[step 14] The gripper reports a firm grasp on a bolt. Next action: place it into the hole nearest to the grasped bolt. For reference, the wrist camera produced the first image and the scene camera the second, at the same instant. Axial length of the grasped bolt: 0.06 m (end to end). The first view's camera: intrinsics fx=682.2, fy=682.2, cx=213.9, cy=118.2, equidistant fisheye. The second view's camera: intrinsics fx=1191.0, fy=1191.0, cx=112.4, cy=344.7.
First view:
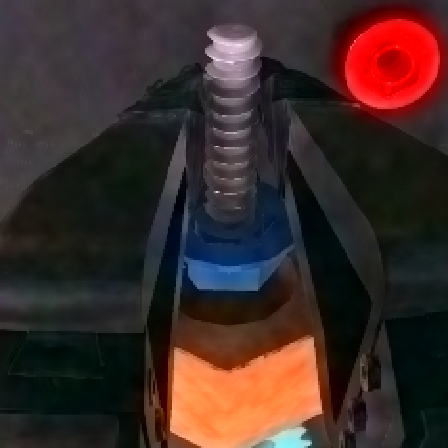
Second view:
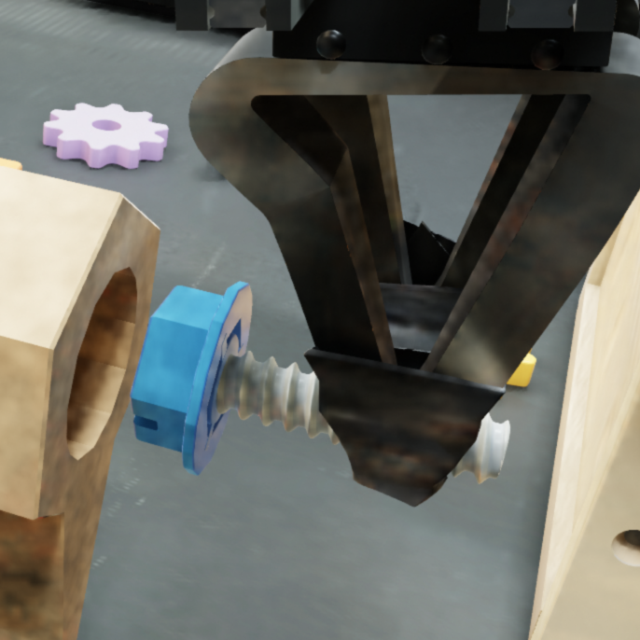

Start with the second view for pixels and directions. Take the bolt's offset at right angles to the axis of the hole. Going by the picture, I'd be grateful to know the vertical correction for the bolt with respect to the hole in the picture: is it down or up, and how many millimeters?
Down, 2.6 mm

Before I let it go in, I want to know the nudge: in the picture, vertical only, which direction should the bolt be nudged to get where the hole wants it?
Down

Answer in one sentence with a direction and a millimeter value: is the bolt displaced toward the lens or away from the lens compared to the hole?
It is displaced 1.5 mm toward the lens.

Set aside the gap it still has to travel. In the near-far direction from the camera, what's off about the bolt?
It's too near the camera.
